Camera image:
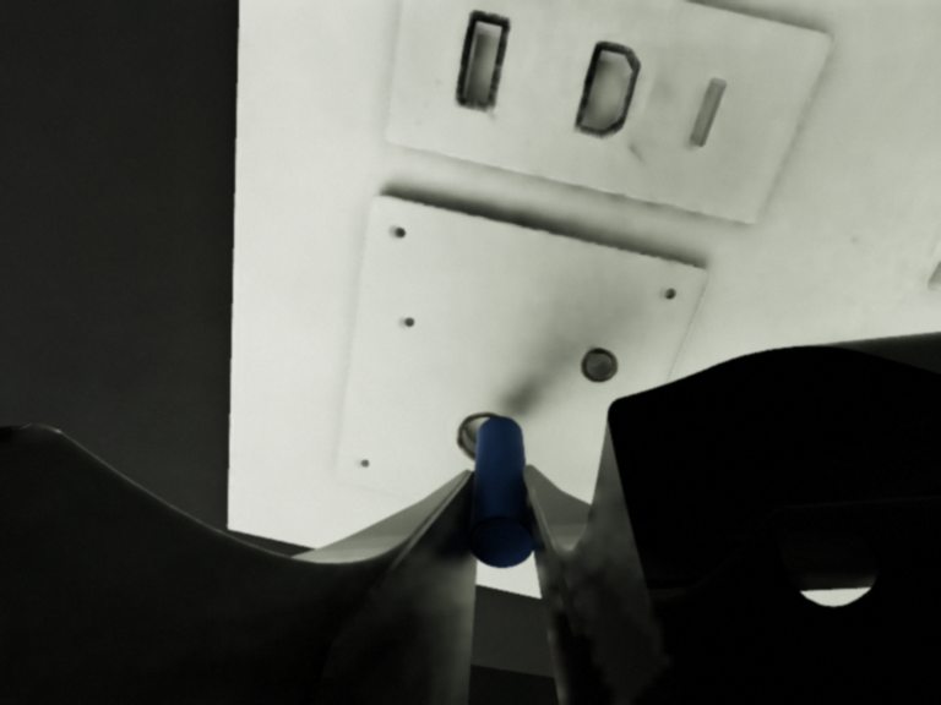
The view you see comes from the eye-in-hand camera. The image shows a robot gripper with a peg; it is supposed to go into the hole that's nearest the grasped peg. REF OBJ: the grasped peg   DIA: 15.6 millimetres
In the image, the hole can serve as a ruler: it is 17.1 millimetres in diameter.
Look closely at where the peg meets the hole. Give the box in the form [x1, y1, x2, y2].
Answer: [400, 320, 660, 580]
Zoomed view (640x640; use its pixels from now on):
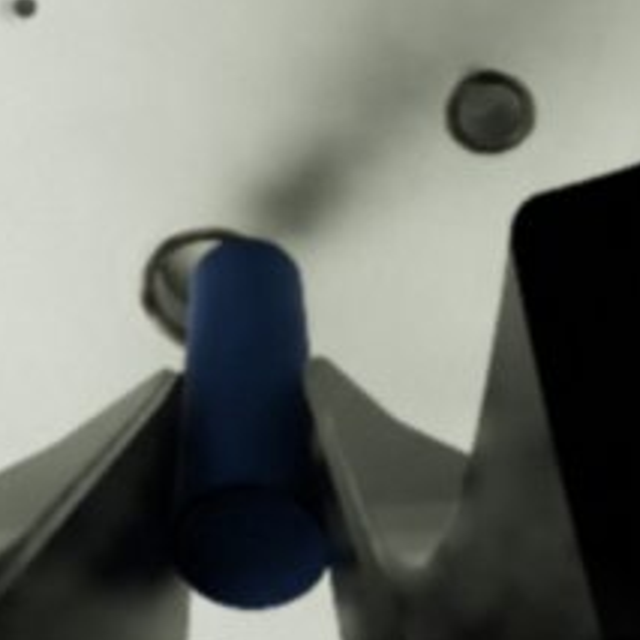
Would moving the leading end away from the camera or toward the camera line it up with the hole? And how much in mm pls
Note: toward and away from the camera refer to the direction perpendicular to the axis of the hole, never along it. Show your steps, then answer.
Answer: Leading end at (246, 285), hole at (211, 290)
Gap along the axis ≈ 11.5 mm
Pushed straight in, it lands at (246, 246)
Its miss has a component of 46.3 px toward the camera
Scale that way ≈ 5.81 px/mm
Offset = 46.3 / 5.81 = 8.0 mm
So: away, 8.0 mm
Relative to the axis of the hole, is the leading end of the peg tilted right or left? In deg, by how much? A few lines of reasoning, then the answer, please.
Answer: Leading end at (246, 285)
30 mm back along its center line: (248, 423)
If it were straight, that would be at (245, 421)
The difference has a component of 3.0 px right
At about 8.84 px/mm, that's 3.0 / 8.84 = 0.3 mm
Its tail end leans asin(0.3 / 30) = 1° that way, so its leading end points left
So: left, 1°
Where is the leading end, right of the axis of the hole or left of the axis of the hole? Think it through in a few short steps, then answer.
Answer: Leading end at (246, 285), hole at (211, 290)
Gap along the axis ≈ 11.5 mm
Pushed straight in, it lands at (246, 246)
Its miss has a component of 33.9 px right
Scale that way ≈ 6.58 px/mm
Offset = 33.9 / 6.58 = 5.2 mm
So: right
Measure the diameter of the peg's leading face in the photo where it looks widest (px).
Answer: 112 px
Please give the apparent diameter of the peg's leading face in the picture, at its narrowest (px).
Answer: 97 px
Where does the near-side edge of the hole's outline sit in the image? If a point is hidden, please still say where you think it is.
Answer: (212, 240)
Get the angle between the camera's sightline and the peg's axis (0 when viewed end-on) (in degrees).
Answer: 31°
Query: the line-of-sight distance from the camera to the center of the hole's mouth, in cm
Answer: 16.4 cm
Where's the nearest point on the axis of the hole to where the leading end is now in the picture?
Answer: (208, 332)
